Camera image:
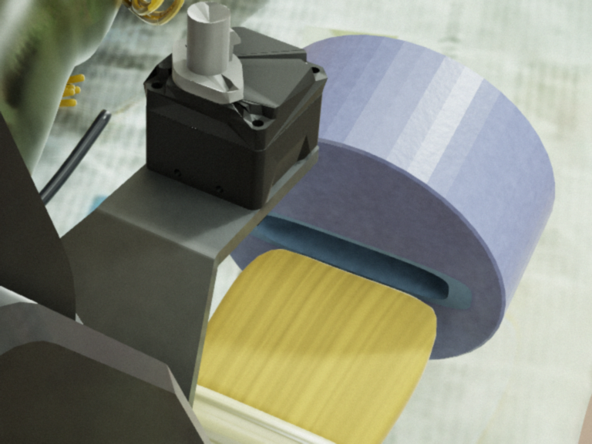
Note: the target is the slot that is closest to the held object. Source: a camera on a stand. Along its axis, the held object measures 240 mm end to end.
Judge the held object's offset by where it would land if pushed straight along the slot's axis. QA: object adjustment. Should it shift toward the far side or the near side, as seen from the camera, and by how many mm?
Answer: Near side, 2.6 mm
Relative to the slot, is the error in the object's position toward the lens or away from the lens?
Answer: Away from the lens
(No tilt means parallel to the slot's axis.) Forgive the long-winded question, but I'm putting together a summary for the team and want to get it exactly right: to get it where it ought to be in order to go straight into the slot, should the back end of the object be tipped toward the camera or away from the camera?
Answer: Away
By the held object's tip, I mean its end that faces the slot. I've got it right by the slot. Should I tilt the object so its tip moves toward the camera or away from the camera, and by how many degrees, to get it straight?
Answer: Tip toward the camera, 7°
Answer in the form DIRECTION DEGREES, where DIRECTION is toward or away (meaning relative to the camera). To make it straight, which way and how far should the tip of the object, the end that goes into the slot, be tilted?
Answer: toward 7
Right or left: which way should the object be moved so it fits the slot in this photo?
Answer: left
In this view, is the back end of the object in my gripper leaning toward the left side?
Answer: Yes
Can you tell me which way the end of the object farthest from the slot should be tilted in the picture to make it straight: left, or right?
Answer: Right
